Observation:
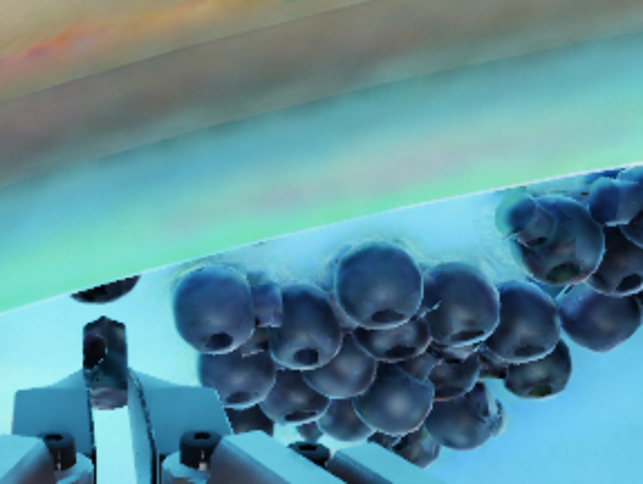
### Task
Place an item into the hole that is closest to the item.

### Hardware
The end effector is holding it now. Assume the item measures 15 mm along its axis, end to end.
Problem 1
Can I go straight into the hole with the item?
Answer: No. Tilt the item's rear end 5° to the right, pivoting on its leading end. Move the item 5.2 mm toward the viewer. Then slide it straight in.
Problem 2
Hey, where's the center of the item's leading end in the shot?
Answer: [103, 318]
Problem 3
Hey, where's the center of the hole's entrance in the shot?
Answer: [101, 289]
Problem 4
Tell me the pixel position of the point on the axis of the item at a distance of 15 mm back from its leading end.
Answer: [106, 397]
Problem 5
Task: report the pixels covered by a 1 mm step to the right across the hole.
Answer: 5.4
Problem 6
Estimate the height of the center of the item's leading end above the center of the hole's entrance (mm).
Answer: 3.2 mm
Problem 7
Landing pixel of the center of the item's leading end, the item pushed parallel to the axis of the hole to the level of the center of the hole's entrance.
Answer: [101, 303]
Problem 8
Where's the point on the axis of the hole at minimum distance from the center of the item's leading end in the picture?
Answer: [103, 305]
